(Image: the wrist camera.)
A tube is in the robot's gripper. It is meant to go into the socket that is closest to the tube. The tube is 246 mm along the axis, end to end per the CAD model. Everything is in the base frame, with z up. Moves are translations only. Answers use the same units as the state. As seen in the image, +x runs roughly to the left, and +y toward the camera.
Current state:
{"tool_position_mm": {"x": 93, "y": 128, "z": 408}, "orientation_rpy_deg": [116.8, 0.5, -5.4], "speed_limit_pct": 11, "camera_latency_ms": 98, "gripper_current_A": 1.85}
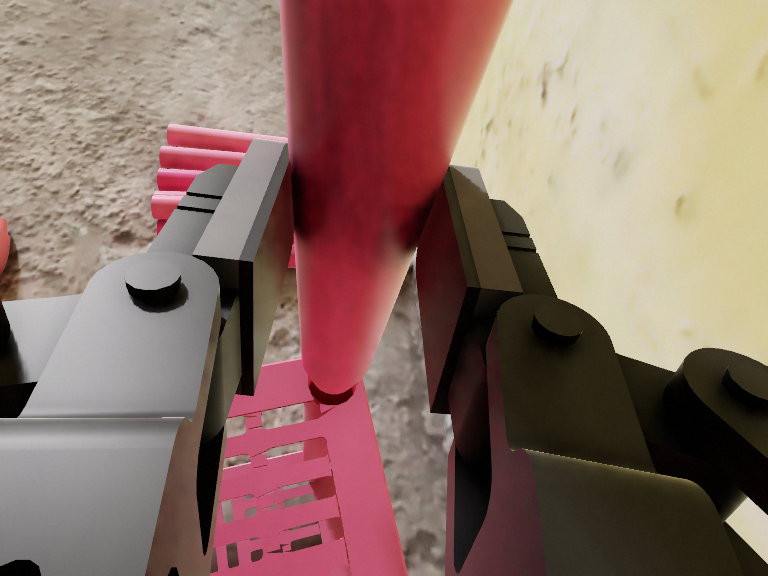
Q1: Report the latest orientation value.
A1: [116.8, 0.5, -5.4]

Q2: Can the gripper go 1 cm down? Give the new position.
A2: {"x": 93, "y": 128, "z": 398}
